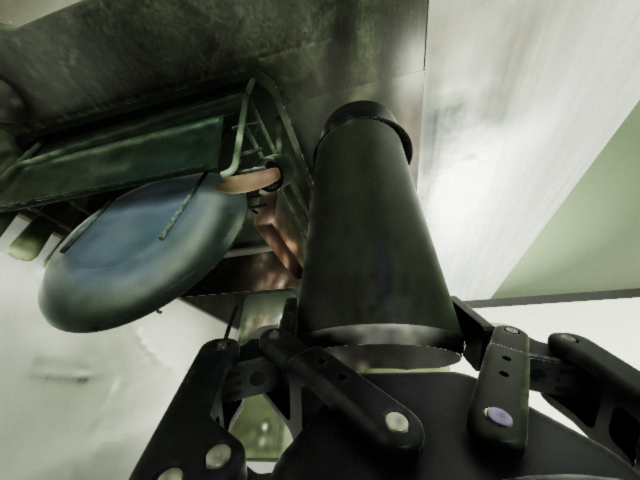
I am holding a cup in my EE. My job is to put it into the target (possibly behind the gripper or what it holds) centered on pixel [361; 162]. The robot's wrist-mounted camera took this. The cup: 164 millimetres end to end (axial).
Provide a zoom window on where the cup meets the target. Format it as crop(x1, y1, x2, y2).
crop(150, 60, 540, 450)
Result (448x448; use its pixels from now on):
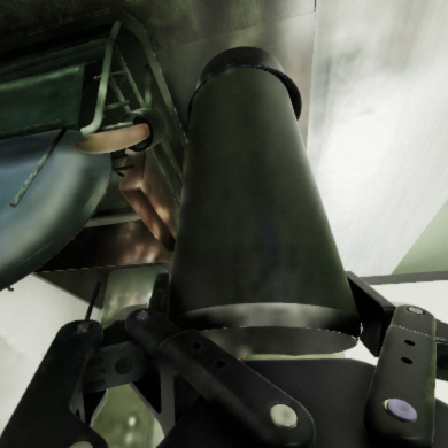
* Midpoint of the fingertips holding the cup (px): (248, 279)
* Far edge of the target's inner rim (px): (246, 153)
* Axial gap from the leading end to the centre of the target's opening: 0.44 cm
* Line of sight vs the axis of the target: 41 degrees
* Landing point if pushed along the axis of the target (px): (239, 108)
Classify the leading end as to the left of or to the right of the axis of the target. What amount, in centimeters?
Left, 0.20 cm
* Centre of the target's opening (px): (243, 117)
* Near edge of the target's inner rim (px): (238, 69)
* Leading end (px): (239, 112)
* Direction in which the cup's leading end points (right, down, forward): [0.02, -0.82, 0.57]
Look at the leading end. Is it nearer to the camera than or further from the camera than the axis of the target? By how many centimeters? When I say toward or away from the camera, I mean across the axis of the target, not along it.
Nearer, 0.91 cm
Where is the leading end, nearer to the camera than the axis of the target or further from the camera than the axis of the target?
Nearer
